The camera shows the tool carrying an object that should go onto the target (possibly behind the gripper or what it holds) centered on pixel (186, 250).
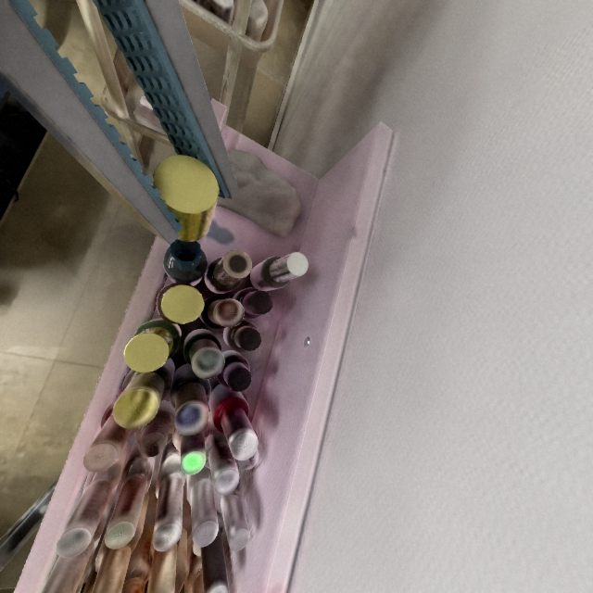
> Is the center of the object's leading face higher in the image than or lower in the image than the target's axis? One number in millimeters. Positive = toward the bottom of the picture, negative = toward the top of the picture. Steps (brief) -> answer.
Lower end at [187, 220], target at [186, 250]
Gap along the axis ≈ 22.2 mm
Pushed straight on, it lands at [186, 233]
Its miss has a component of 16.8 px toward the top of the picture
Scale that way ≈ 1.78 px/mm
Offset = 16.8 / 1.78 = 9.4 mm
Final answer: -9.4
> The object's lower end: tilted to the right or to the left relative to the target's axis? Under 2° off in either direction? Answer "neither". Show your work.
Lower end at [187, 220]
30 mm back along its center line: [187, 190]
If it were straight, that would be at [187, 192]
The difference has a component of 0.2 px to the right
At about 3.11 px/mm, that's 0.2 / 3.11 = 0.1 mm
Its top leans asin(0.1 / 30) = 0° that way
Final answer: neither
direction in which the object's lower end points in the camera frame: [-0.42, 0.06, 0.91]
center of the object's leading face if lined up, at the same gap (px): [186, 239]
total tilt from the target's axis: 1°
